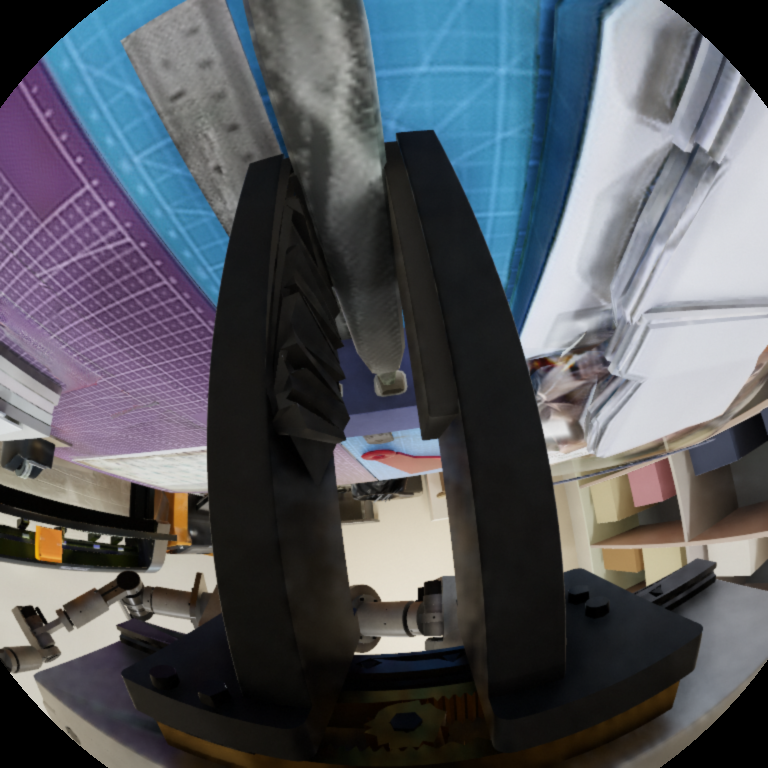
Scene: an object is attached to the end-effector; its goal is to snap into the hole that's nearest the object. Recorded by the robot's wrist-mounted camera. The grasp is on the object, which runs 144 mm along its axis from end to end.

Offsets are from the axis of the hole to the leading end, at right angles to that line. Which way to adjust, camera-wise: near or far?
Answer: Far.
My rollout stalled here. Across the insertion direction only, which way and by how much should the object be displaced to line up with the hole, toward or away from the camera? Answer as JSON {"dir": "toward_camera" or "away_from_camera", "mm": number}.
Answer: {"dir": "away_from_camera", "mm": 8.2}
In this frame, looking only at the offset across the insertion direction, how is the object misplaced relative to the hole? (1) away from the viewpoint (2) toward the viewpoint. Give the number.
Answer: 2
